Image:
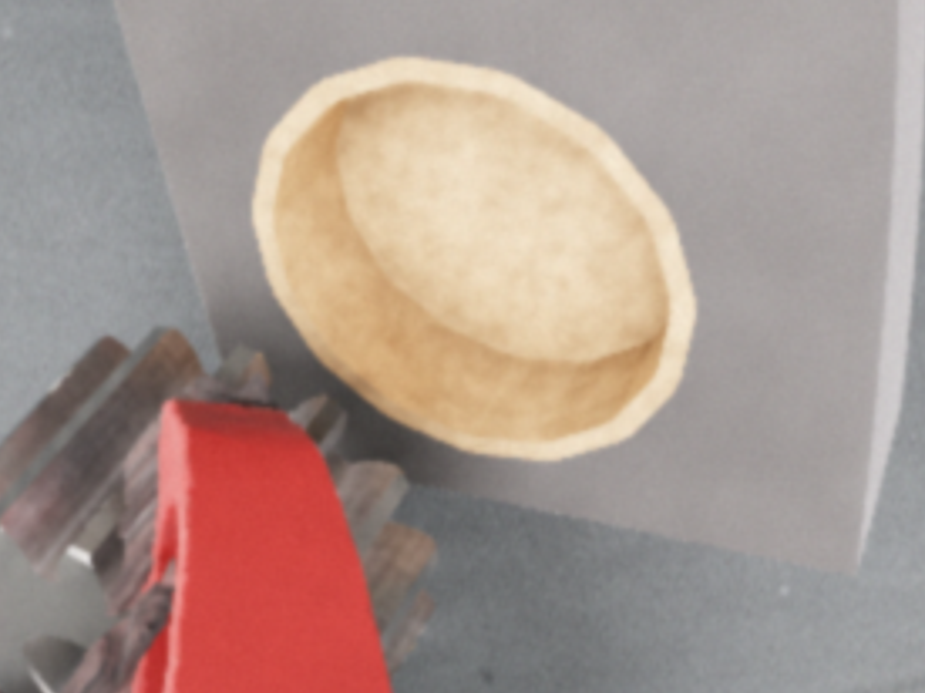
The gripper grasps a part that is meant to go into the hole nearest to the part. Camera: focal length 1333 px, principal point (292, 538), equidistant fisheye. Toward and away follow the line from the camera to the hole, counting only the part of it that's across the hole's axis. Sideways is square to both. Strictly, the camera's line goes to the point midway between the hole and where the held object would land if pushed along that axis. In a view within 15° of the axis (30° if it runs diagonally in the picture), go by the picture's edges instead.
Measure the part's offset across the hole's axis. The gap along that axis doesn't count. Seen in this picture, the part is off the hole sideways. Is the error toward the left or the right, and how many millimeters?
Toward the left, 4.3 mm
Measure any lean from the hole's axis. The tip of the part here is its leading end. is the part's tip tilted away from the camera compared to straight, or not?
no
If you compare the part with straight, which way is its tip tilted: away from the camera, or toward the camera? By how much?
Toward the camera, 2 degrees
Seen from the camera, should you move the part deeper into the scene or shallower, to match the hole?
Shallower
